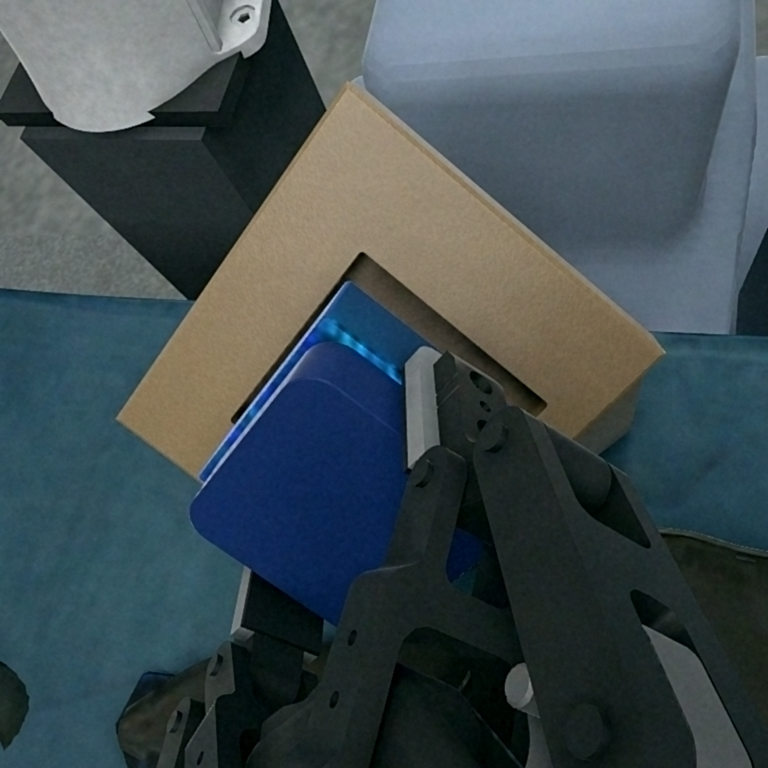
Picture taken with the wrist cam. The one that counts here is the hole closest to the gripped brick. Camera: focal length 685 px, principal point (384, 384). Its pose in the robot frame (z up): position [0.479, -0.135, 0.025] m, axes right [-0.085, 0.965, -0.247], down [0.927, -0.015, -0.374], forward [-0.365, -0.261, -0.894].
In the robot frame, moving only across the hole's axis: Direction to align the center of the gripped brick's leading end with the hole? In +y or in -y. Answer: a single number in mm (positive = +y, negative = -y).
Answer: 0
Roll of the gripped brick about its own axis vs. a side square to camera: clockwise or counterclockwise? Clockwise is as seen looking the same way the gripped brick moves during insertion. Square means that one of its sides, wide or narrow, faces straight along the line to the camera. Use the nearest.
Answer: clockwise
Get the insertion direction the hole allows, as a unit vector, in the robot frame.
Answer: [-0.67, -0.09, -0.73]
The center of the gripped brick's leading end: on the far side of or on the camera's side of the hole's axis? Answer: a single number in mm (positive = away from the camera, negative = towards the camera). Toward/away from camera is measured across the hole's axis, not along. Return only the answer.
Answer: 0
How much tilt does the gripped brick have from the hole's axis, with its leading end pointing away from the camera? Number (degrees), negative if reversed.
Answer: -9
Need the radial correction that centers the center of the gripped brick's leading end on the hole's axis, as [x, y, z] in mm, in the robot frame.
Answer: [0.1, 0.1, -0.1]
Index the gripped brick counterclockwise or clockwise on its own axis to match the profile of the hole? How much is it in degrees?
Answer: 0°
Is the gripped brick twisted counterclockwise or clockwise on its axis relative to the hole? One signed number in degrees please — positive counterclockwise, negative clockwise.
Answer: 0
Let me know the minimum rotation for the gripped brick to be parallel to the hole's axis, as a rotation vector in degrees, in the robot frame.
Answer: [-2, -8, 3]
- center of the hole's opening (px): (382, 412)
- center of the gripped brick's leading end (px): (375, 428)
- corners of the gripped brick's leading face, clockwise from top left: (348, 277), (538, 425), (397, 549), (230, 430)
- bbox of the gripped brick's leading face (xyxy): [230, 277, 538, 549]
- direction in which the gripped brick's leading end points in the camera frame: [0.20, -0.48, 0.85]
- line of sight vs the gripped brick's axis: 35°
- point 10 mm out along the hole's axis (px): (376, 426)
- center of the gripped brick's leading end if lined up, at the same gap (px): (376, 428)
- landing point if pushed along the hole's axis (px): (382, 412)
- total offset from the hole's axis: 0 mm
